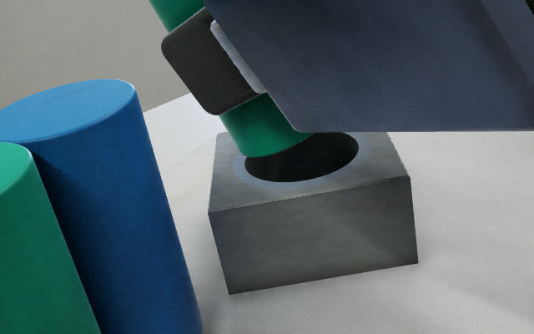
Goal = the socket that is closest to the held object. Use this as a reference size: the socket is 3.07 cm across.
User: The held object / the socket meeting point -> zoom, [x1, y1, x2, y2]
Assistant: [160, 10, 420, 270]
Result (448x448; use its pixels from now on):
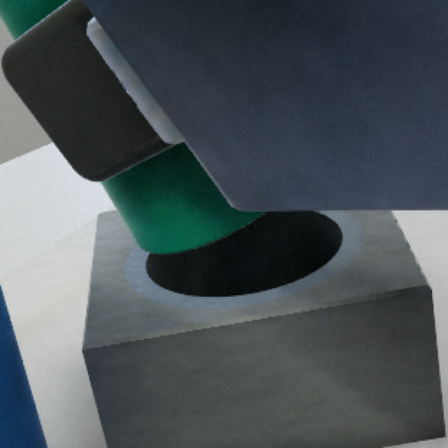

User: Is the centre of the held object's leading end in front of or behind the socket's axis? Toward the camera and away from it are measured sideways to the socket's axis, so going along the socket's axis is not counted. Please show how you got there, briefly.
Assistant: Leading end at (222, 198), socket at (243, 248)
Gap along the axis ≈ 8.3 mm
Pushed straight in, it lands at (231, 246)
Its miss has a component of 4.0 px away from the viewer
Scale that way ≈ 2.73 px/mm
Offset = 4.0 / 2.73 = 1.5 mm
Final answer: behind

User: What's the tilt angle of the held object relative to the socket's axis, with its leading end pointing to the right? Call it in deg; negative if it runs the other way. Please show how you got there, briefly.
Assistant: Leading end at (222, 198)
10 mm back along its center line: (191, 143)
If it were straight, that would be at (211, 137)
The difference has a component of 20.2 px to the left
At about 6.71 px/mm, that's 20.2 / 6.71 = 3.0 mm
Its upper end leans asin(3.0 / 10) = 17° that way, so its leading end points to the right
Final answer: +17

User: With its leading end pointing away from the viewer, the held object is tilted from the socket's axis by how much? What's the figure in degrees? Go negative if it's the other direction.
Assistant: -1
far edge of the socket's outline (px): (235, 209)
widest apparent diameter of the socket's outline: 199 px
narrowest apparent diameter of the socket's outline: 85 px
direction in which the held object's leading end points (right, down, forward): [0.47, 0.79, 0.39]
